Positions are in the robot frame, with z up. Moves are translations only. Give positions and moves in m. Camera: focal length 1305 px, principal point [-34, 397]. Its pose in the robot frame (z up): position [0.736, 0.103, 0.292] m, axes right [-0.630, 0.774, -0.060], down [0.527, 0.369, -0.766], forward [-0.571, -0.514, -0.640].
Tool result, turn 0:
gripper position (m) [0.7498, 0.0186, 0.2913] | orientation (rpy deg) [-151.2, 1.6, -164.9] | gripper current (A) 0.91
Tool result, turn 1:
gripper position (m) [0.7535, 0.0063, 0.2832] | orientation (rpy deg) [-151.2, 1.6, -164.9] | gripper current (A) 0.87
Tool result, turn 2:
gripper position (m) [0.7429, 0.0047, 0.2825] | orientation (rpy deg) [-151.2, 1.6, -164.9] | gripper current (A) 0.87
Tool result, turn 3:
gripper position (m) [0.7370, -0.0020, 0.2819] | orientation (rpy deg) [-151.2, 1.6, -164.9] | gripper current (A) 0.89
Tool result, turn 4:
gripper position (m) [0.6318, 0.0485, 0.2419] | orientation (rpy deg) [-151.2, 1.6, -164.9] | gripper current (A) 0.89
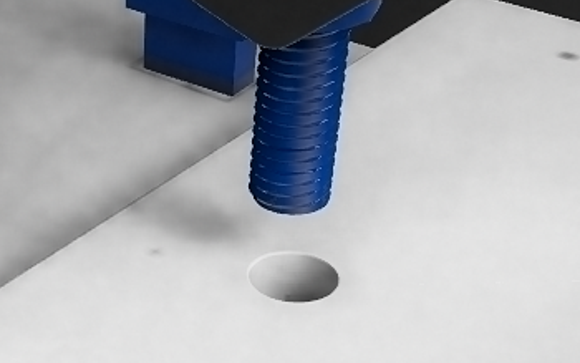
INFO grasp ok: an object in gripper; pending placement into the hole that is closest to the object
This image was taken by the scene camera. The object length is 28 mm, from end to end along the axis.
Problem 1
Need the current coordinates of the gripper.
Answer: [0.6318, 0.0485, 0.2419]
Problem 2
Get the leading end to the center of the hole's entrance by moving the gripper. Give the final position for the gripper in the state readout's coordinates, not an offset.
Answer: [0.6331, 0.0507, 0.2334]
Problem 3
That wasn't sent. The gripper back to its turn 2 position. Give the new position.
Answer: [0.7429, 0.0047, 0.2825]
